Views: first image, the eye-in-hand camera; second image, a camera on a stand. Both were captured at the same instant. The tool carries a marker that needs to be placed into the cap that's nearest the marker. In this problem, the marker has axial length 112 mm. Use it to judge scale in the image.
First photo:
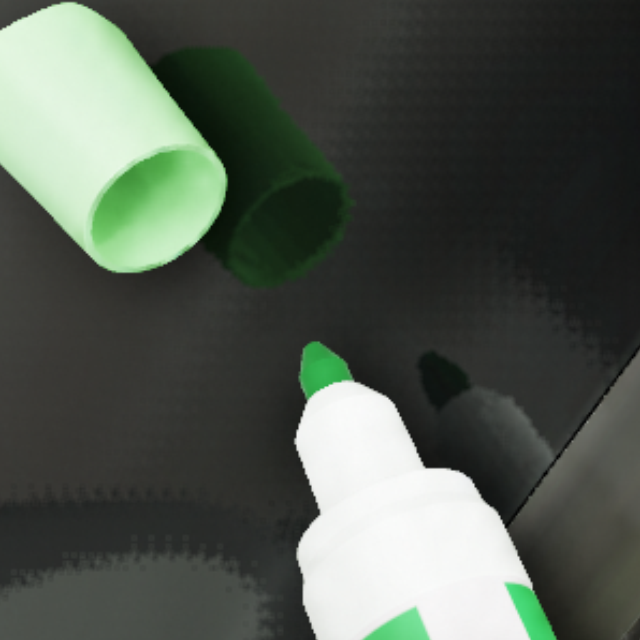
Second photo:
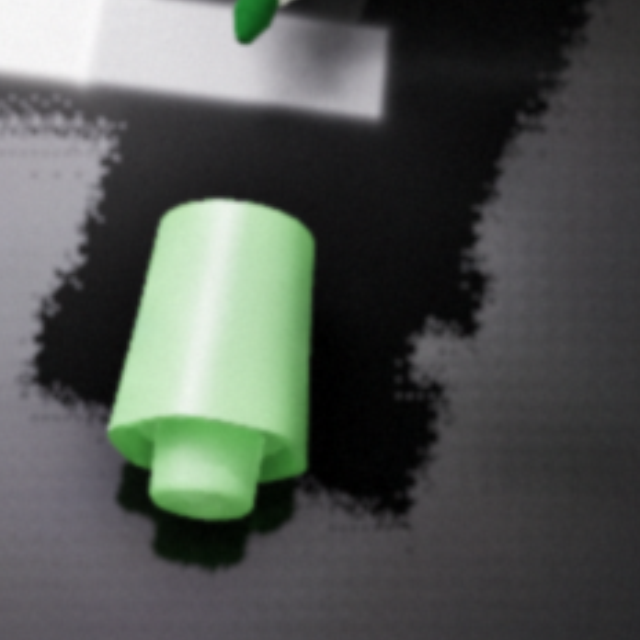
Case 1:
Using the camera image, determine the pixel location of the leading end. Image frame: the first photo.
[311, 346]
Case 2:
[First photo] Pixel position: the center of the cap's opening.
[157, 209]
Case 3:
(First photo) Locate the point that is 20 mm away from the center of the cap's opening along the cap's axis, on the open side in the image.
[268, 338]
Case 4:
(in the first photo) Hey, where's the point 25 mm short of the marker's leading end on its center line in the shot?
[412, 583]
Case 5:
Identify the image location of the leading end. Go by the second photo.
[242, 42]
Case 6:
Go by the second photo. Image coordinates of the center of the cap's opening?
[236, 236]
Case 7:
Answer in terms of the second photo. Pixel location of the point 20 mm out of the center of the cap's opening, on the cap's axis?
[259, 68]
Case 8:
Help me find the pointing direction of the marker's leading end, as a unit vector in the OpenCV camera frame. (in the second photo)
[-0.33, 0.90, -0.30]
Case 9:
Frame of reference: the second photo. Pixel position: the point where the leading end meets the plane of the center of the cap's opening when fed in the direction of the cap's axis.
[214, 239]
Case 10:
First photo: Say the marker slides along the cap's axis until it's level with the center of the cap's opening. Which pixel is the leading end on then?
[176, 193]
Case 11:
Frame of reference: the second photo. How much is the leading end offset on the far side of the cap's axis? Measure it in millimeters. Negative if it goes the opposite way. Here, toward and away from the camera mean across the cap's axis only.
1
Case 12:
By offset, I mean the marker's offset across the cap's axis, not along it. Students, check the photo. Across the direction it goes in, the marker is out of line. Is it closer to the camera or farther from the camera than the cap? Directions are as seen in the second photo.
Farther
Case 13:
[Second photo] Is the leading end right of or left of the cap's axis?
Left
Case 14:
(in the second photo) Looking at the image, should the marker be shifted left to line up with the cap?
No
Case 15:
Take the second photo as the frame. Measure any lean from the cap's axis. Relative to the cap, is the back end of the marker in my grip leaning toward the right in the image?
Yes
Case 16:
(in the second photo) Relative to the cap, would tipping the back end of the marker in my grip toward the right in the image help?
No
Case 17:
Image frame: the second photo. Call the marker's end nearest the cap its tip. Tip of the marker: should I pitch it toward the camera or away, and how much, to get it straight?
Toward, 9°
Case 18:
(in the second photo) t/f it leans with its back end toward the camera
true
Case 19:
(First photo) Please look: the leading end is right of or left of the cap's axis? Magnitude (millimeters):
Right, 2 mm
